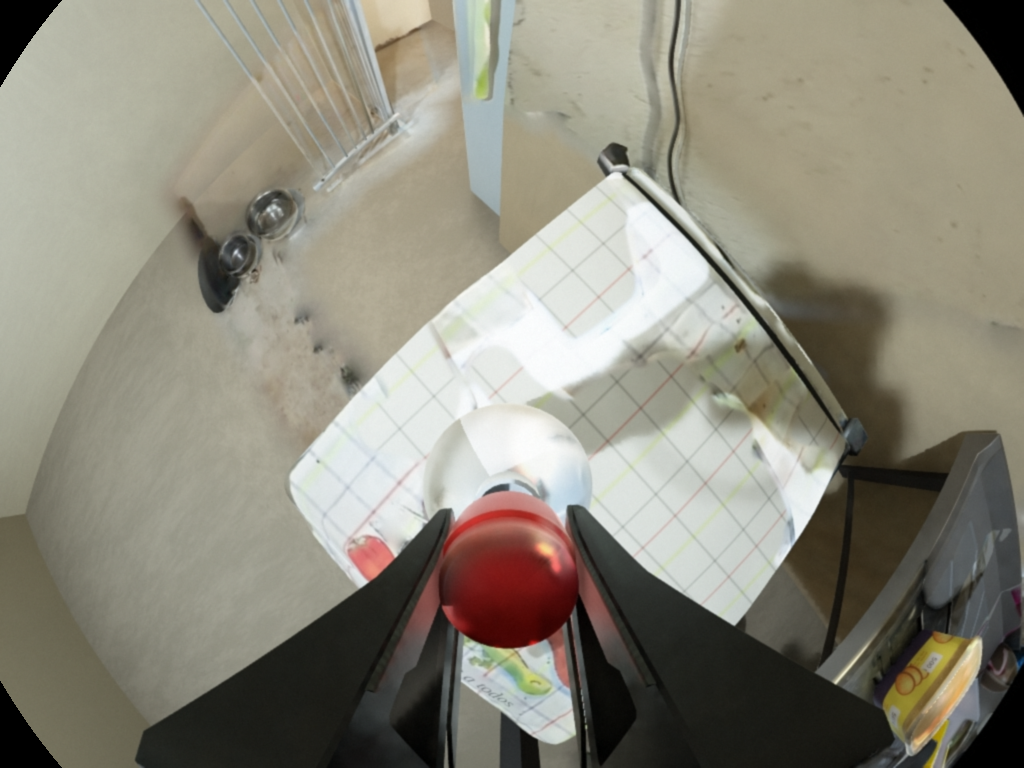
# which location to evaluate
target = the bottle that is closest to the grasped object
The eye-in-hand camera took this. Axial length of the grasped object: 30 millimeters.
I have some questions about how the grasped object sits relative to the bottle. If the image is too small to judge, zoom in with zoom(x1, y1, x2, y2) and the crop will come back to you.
zoom(420, 440, 610, 630)
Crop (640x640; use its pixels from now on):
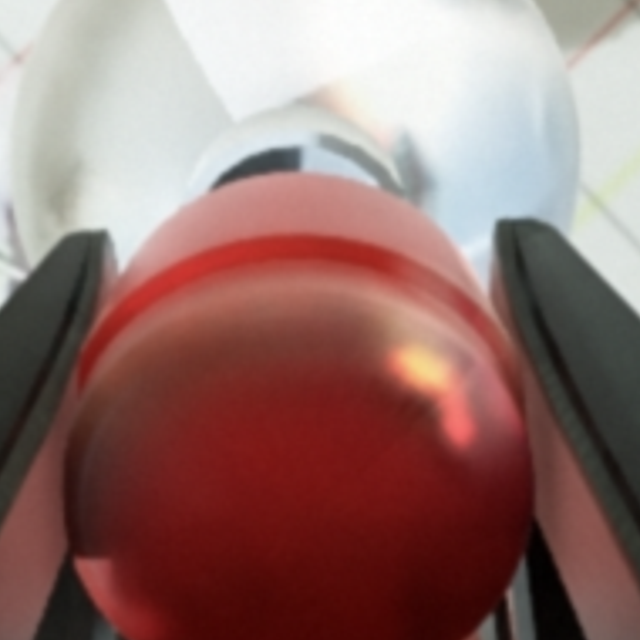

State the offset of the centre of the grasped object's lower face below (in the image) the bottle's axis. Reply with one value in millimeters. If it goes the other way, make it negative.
+1.6

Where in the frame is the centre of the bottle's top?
[295, 248]

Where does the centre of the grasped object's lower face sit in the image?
[299, 353]

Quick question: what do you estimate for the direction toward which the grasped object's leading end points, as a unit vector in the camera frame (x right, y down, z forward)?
[-0.01, 0.08, 1.00]

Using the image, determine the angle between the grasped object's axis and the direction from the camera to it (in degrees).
18 degrees

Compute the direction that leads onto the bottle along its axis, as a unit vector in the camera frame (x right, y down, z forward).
[-0.01, 0.08, 1.00]

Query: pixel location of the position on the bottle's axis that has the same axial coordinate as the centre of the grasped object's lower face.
[294, 333]

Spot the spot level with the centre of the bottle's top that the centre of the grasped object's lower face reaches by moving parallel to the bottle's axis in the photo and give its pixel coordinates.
[298, 265]
